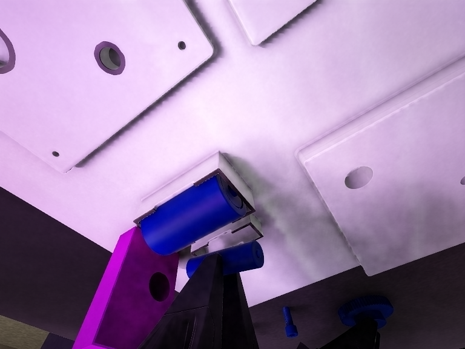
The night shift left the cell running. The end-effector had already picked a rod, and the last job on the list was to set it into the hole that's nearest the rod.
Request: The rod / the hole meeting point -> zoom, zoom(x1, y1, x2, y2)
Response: zoom(130, 199, 280, 349)
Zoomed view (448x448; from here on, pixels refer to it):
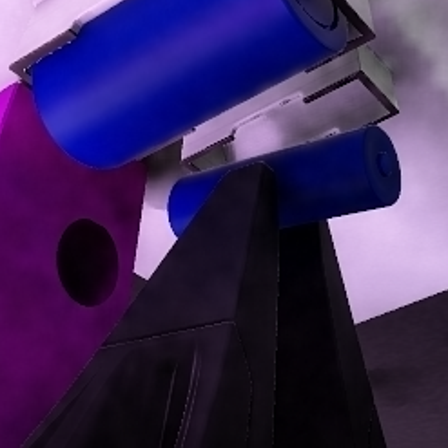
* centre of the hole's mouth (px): (89,260)
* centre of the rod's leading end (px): (189,210)
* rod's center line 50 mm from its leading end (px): (385,163)
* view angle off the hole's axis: 46.3°
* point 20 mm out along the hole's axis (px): (153,229)
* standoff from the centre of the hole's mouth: 30.3 mm
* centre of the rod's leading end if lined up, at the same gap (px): (189,212)
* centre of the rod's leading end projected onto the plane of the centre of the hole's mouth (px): (89,258)
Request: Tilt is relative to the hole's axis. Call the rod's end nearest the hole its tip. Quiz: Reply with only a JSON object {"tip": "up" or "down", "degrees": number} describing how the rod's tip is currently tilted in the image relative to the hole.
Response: {"tip": "up", "degrees": 8.8}
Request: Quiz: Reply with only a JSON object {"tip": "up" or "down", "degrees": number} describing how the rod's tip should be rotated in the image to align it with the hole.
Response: {"tip": "down", "degrees": 8.8}
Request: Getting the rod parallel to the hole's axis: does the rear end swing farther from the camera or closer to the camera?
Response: farther
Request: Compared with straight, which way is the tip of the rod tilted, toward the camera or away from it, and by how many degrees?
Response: Away from the camera, 8.0°
